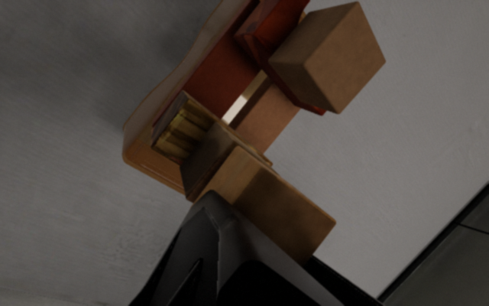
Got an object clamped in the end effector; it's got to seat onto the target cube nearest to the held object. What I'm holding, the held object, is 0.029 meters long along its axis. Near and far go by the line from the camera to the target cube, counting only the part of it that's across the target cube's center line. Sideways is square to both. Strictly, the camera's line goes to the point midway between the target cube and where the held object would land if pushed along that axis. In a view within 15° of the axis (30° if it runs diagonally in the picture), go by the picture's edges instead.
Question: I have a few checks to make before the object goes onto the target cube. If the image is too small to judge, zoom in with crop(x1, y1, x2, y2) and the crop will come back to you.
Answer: crop(140, 70, 320, 250)
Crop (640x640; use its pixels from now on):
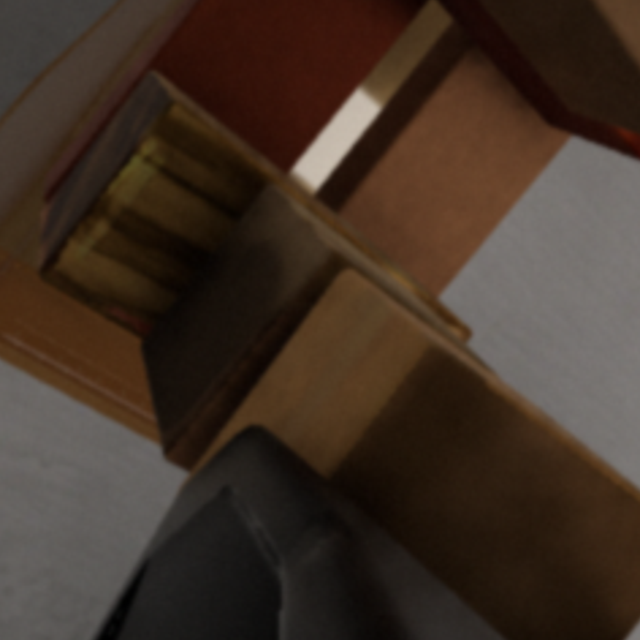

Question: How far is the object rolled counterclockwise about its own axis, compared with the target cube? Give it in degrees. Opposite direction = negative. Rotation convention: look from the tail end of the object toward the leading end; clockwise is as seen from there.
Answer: 1

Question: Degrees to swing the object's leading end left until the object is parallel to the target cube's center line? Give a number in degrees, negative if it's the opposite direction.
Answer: 1

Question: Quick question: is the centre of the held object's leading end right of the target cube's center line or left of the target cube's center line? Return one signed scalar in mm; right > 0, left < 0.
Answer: 0

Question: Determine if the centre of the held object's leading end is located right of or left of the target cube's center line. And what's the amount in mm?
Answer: 0 mm

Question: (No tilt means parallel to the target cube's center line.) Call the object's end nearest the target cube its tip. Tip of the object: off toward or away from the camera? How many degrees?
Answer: Away, 12°

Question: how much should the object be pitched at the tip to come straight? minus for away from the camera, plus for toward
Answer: +12°

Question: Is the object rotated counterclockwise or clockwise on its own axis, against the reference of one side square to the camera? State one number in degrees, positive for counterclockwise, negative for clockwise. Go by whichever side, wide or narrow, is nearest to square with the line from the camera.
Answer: 24

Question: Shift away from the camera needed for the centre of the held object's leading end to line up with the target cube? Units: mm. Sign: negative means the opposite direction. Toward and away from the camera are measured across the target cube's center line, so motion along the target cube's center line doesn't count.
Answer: 0

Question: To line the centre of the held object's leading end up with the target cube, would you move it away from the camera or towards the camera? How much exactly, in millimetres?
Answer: 0 mm

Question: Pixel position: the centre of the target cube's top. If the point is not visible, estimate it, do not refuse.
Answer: x=345, y=420

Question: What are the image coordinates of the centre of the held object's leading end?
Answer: x=368, y=450

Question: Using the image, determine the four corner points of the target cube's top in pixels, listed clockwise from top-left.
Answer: x=334, y=247, x=508, y=382, x=354, y=563, x=158, y=463

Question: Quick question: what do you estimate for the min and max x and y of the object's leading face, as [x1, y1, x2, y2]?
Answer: [173, 262, 546, 618]

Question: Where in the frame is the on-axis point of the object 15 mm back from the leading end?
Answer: x=406, y=517

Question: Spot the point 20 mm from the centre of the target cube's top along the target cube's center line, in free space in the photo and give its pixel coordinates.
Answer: x=413, y=530

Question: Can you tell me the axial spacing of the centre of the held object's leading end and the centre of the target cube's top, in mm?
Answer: 6 mm

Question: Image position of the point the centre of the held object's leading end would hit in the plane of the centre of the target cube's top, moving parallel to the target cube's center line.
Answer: x=349, y=420
